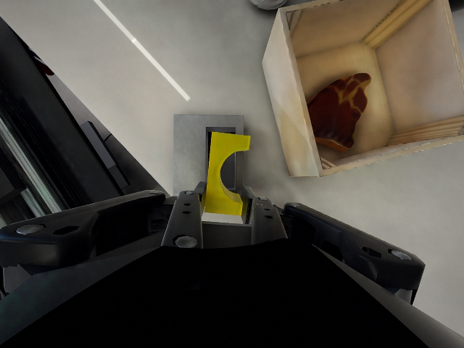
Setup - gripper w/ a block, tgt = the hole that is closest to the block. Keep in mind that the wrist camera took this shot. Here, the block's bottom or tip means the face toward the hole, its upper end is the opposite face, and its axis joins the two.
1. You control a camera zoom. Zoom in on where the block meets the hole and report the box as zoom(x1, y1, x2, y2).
zoom(140, 90, 320, 270)
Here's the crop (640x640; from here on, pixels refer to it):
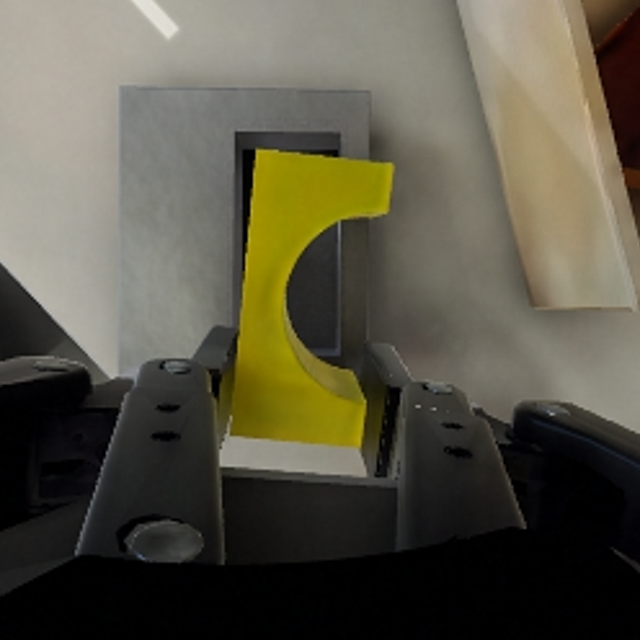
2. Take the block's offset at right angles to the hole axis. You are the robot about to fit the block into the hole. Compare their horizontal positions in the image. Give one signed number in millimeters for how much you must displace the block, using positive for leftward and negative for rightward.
+5.7 mm
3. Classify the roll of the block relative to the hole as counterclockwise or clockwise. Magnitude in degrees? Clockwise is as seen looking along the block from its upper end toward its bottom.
clockwise, 5.5°
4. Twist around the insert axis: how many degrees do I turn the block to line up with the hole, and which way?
5.5°, counterclockwise
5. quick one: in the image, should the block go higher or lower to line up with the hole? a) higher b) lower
a
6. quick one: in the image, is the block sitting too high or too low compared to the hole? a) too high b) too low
b
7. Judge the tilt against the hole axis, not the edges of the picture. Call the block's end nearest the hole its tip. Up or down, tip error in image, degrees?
Up 5.4°
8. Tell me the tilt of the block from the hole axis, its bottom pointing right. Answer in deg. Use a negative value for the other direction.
-1.3
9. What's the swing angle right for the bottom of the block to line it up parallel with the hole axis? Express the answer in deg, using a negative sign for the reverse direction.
1.3
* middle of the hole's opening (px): (287, 244)
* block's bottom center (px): (307, 289)
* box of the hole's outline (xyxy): [232, 131, 341, 356]
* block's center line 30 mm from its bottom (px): (309, 302)
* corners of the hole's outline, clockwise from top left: (234, 131), (341, 132), (339, 356), (232, 355)
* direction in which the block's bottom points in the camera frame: [-0.05, -0.10, 0.99]
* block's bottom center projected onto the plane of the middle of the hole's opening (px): (307, 289)
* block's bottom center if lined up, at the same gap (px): (285, 241)
